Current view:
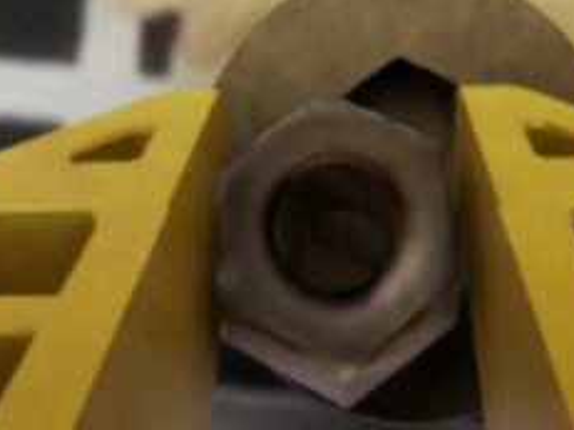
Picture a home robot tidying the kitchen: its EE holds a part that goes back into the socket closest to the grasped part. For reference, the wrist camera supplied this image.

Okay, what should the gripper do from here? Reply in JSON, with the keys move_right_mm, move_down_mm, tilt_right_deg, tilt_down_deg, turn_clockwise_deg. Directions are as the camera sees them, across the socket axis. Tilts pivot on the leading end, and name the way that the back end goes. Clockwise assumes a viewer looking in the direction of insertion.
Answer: {"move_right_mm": 6.3, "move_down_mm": -5.9, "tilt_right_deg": 1, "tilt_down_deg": 27, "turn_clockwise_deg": 0}
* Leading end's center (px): [339, 267]
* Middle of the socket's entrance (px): [408, 183]
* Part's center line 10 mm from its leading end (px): [336, 233]
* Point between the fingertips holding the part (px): [336, 136]
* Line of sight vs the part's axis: 14°

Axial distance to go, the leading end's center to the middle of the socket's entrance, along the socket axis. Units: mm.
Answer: Unclear from nearly end-on: roughly 0 to 12 mm. A side view would settle it.
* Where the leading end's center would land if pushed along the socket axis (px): [339, 253]
